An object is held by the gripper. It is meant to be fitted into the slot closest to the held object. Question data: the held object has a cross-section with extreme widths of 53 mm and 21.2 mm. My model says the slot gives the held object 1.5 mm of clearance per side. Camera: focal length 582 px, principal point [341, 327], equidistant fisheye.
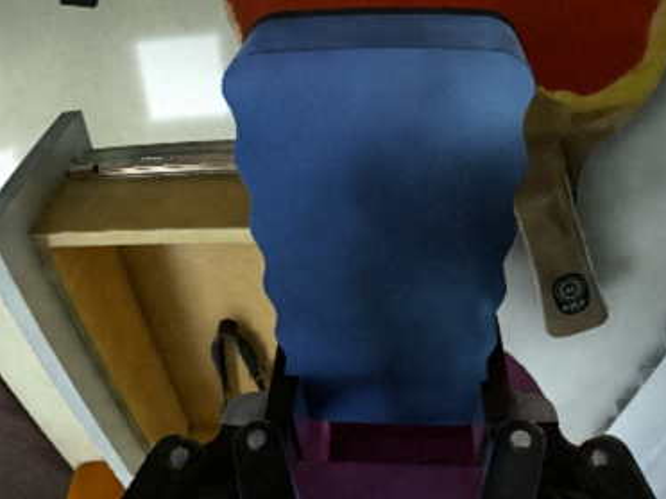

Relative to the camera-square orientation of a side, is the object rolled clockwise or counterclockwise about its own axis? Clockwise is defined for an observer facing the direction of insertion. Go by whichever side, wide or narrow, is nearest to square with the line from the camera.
clockwise
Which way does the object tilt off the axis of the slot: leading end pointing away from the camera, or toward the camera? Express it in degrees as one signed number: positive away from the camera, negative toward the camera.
0.0
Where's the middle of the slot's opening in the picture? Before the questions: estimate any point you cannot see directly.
[407, 431]
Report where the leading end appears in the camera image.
[388, 394]
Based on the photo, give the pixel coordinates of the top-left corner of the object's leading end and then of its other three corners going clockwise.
[314, 363], [467, 367], [469, 427], [305, 421]
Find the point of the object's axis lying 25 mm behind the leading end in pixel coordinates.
[387, 339]
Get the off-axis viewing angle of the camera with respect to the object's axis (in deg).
34.8
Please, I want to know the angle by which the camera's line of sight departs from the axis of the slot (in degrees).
31.1
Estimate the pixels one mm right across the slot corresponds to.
3.1
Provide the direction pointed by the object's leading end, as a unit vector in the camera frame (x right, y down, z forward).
[0.07, 0.66, 0.75]
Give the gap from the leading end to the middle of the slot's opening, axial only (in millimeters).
21.6
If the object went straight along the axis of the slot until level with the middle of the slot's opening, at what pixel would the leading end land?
[388, 432]
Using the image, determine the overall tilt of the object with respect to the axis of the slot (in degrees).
0.5
